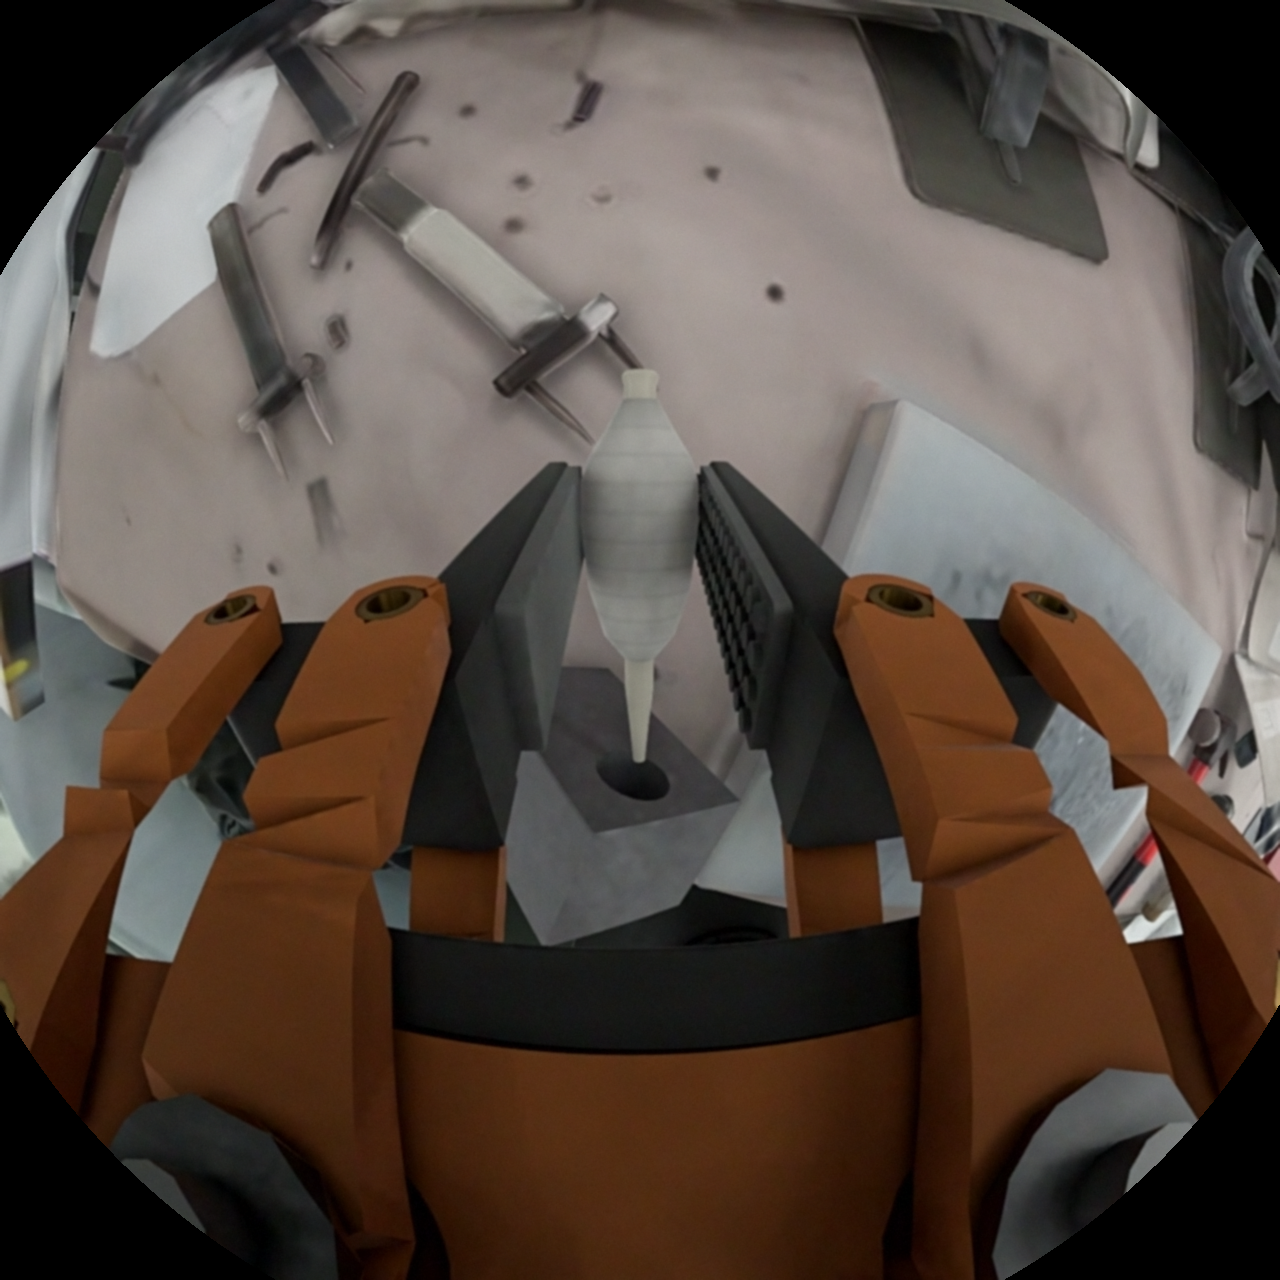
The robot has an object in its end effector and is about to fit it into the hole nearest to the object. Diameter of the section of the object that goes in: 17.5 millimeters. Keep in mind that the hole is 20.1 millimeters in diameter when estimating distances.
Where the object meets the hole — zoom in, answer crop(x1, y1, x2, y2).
crop(480, 440, 890, 850)
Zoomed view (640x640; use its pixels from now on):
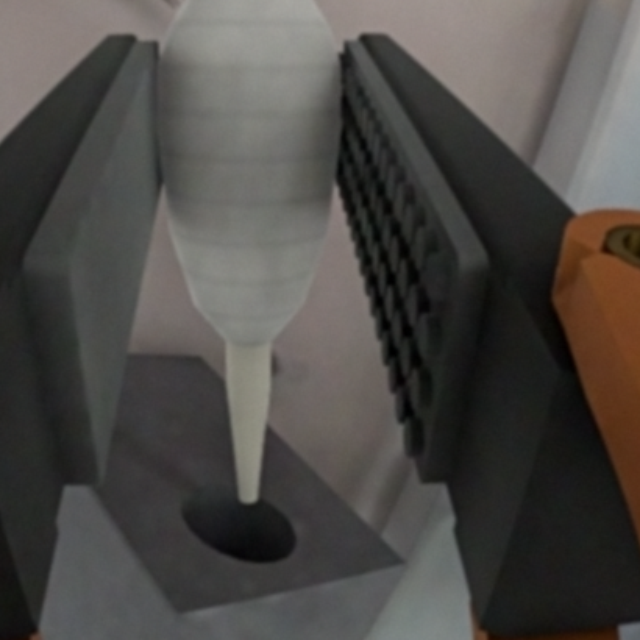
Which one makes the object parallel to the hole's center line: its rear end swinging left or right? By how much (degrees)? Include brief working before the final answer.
Leading end at (248, 498)
50 mm back along its center line: (249, 188)
If it were straight, that would be at (370, 209)
The difference has a component of 118.1 px left
At about 7.26 px/mm, that's 118.1 / 7.26 = 16.3 mm
Its rear end leans asin(16.3 / 50) = 19° that way, so its leading end points right
=> right, 19 degrees
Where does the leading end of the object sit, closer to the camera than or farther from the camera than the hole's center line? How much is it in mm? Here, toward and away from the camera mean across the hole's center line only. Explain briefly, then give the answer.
Leading end at (248, 498), hole at (239, 522)
Gap along the axis ≈ 4.4 mm
Pushed straight in, it lands at (238, 519)
Its miss has a component of 2.7 px farther from the camera
Scale that way ≈ 3.33 px/mm
Offset = 2.7 / 3.33 = 0.8 mm
=> farther, 0.8 mm
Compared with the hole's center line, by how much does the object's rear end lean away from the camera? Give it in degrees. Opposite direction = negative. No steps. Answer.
-5
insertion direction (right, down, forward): [-0.34, 0.88, 0.33]
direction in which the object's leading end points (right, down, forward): [0.00, 0.93, 0.36]
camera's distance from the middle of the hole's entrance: 13.0 cm
